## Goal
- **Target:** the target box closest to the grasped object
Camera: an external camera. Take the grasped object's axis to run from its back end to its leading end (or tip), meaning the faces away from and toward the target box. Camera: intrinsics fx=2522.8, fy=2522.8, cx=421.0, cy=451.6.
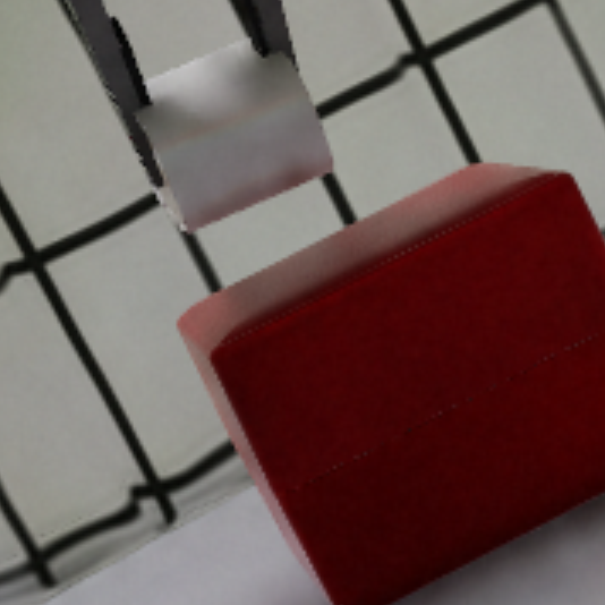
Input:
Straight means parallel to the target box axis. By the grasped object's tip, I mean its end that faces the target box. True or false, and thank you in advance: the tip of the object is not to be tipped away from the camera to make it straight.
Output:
True
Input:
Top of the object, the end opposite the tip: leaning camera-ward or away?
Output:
Camera-ward
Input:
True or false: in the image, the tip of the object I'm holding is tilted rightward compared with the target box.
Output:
False
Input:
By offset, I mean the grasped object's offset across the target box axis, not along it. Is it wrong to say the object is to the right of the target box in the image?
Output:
Yes
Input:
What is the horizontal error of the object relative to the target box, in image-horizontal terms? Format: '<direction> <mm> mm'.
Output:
left 20.6 mm
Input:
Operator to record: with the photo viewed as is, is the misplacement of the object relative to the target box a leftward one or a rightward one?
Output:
Leftward
